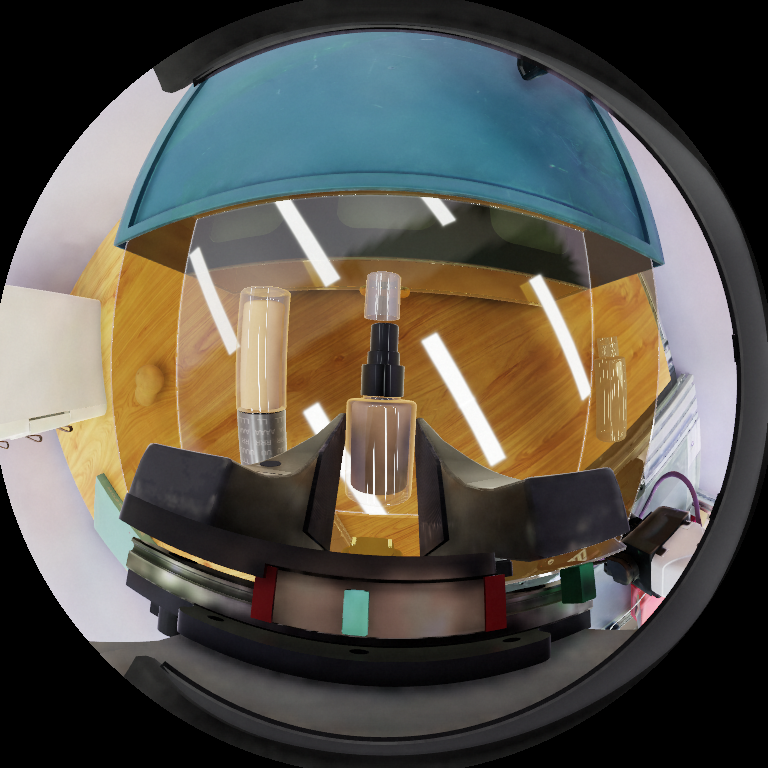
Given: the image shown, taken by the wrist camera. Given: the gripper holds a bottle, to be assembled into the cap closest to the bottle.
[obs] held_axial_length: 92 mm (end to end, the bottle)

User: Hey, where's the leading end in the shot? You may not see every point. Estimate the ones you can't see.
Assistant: (384, 325)
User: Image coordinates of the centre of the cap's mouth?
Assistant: (381, 317)
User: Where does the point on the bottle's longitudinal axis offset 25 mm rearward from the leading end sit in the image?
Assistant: (383, 371)
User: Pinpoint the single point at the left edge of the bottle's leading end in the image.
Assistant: (371, 324)
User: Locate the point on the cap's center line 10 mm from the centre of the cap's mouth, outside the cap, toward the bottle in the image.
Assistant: (381, 336)
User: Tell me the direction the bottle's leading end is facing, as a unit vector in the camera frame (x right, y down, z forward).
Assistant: [0.04, -1.00, 0.00]
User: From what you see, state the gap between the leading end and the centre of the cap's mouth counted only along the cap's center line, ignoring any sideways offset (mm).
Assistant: 4.4
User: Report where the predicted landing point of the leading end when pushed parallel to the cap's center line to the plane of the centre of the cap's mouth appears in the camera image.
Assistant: (385, 317)
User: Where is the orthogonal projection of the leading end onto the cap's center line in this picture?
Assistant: (381, 325)
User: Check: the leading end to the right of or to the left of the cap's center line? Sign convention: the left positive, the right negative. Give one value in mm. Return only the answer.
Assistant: -1.8
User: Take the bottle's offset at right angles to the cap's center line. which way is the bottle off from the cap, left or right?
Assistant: right
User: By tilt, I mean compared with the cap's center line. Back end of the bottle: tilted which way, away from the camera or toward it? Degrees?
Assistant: Toward the camera, 4°
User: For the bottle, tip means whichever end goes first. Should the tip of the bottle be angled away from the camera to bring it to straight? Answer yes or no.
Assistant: no
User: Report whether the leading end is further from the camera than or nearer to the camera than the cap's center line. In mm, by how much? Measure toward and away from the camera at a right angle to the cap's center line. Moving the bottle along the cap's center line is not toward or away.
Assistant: Hard to tell from this view: somewhere between 13.0 mm nearer and 1.0 mm further. A closer look or another angle would help.
